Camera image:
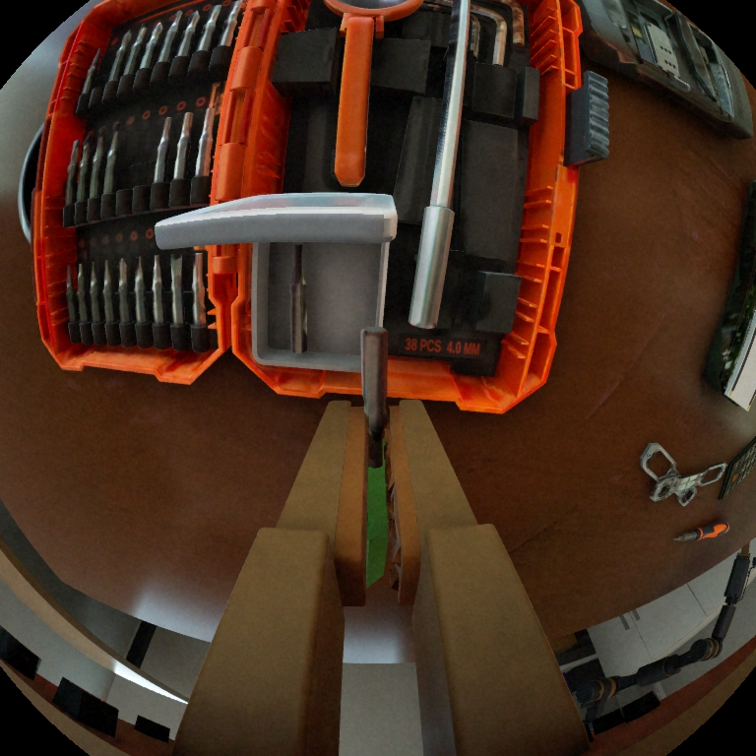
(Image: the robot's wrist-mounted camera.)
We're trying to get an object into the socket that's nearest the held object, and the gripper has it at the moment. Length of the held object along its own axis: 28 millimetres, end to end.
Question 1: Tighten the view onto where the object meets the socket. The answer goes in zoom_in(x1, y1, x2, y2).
zoom_in(190, 280, 500, 590)
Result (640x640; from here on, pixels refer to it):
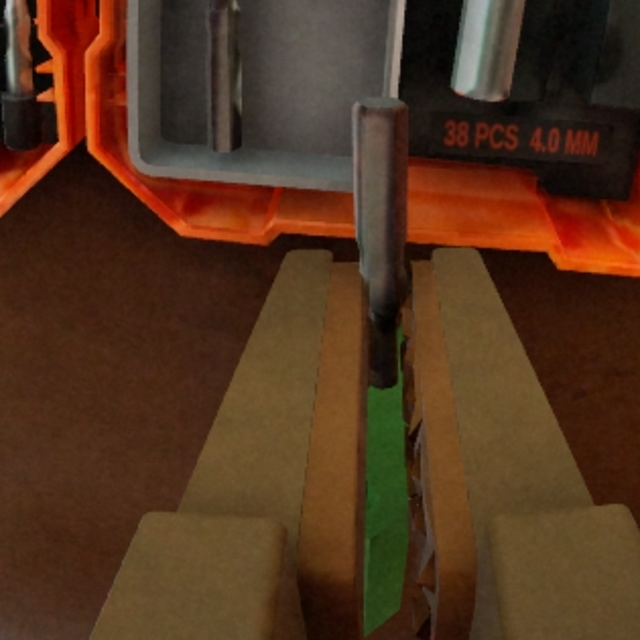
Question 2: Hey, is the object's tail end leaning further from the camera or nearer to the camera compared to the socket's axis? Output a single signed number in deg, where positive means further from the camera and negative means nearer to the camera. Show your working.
Leading end at [383, 382]
20 mm back along its center line: [380, 194]
If it were straight, that would be at [396, 195]
The difference has a component of 0.5 px further from the camera
At about 4.6 px/mm, that's 0.5 / 4.6 = 0.1 mm
Its tail end leans asin(0.1 / 20) = 0° that way
So: 0
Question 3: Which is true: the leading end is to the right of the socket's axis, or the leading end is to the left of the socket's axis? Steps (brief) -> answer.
Leading end at [383, 382], socket at [355, 495]
Gap along the axis ≈ 21.1 mm
Pushed straight in, it lands at [373, 519]
Its miss has a component of 20.0 px to the right
Scale that way ≈ 8.41 px/mm
Offset = 20.0 / 8.41 = 2.4 mm
So: right
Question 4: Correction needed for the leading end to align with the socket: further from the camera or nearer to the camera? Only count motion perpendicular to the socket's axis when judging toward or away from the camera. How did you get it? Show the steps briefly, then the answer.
Leading end at [383, 382], socket at [355, 495]
Gap along the axis ≈ 21.1 mm
Pushed straight in, it lands at [373, 519]
Its miss has a component of 22.6 px nearer to the camera
Scale that way ≈ 6.16 px/mm
Offset = 22.6 / 6.16 = 3.7 mm
So: further
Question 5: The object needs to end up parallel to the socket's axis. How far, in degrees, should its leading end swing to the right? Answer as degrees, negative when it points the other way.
-4
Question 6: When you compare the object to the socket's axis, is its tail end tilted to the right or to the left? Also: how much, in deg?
left, 4 deg
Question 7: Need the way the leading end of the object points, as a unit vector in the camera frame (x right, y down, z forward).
[0.01, 0.92, 0.39]
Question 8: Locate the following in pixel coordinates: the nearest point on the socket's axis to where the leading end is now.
[361, 359]
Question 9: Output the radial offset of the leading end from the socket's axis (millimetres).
4.4 mm
